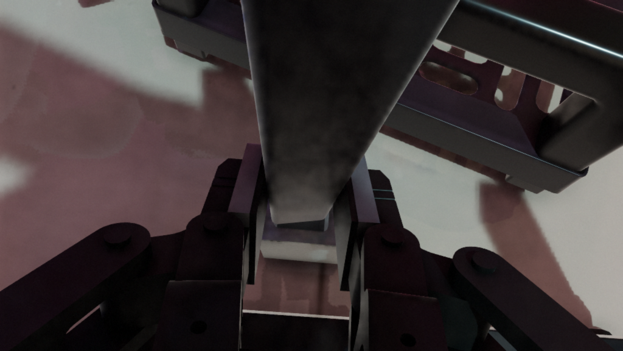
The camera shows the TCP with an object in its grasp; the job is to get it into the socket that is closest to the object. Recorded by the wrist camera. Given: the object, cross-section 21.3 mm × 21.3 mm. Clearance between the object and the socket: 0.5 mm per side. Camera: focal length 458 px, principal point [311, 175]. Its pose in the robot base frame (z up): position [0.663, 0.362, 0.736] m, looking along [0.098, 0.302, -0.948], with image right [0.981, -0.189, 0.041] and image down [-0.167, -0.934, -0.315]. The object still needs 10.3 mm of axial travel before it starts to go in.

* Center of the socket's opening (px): [302, 203]
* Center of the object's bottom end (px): [296, 195]
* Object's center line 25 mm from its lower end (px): [299, 180]
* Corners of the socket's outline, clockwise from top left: [278, 174], [331, 179], [327, 232], [272, 227]
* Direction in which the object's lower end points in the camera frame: [-0.06, 0.24, 0.97]
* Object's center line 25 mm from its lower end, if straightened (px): [297, 174]
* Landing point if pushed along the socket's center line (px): [296, 202]

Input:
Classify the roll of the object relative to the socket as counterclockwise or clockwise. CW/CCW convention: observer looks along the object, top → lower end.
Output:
Counterclockwise

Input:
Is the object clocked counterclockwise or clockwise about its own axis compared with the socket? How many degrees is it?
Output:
11° counterclockwise

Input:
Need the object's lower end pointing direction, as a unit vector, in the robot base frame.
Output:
[-0.01, 0.08, -1.00]

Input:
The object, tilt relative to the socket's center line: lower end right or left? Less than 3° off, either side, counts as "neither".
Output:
neither

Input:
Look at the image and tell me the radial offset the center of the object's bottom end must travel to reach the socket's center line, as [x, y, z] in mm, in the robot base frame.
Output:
[2.4, -0.9, 0.0]

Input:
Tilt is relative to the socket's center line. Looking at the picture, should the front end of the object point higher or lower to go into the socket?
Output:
lower

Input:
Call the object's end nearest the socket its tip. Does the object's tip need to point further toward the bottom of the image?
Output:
Yes

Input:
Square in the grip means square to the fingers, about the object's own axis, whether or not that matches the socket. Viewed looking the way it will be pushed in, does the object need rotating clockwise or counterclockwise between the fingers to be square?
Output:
clockwise

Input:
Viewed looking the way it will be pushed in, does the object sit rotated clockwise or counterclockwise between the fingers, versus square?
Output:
counterclockwise

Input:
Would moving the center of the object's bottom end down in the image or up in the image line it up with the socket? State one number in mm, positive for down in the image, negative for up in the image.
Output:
0.4
